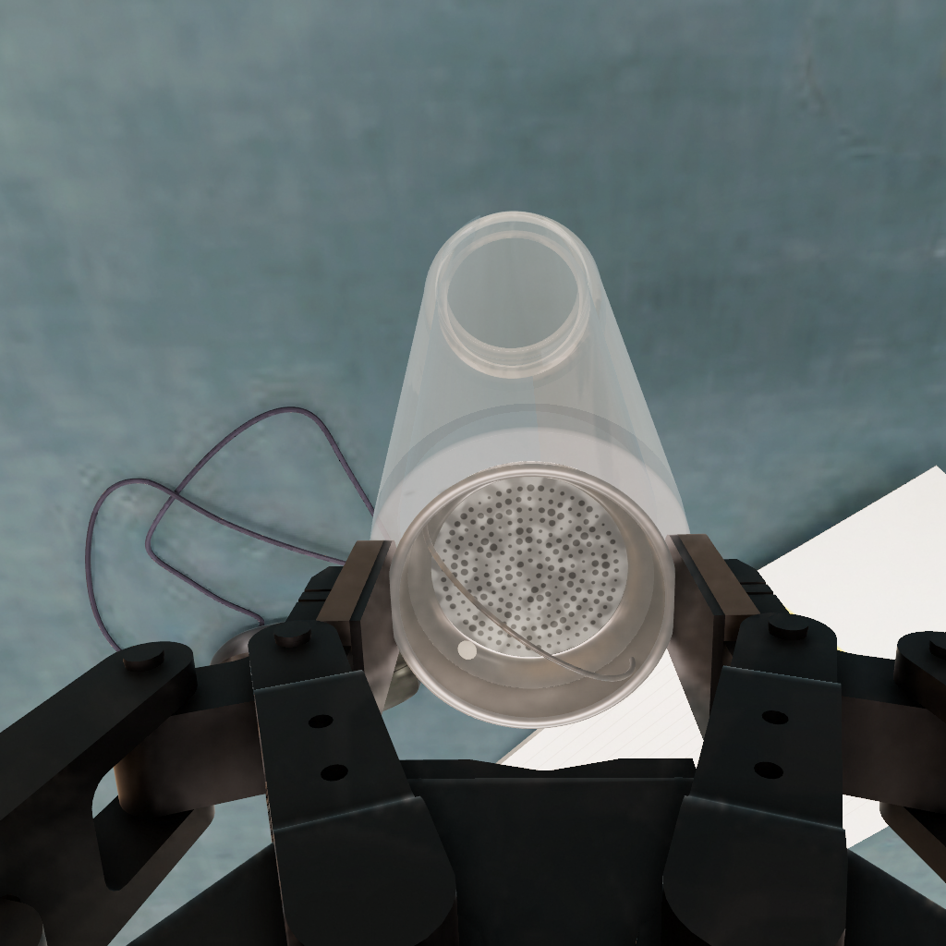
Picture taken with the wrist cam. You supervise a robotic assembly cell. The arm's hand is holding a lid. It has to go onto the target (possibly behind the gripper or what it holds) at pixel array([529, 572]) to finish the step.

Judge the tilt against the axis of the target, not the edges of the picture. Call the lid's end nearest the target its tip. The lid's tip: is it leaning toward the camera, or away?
away

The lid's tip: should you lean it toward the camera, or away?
toward

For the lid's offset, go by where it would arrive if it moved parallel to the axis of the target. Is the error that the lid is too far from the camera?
No
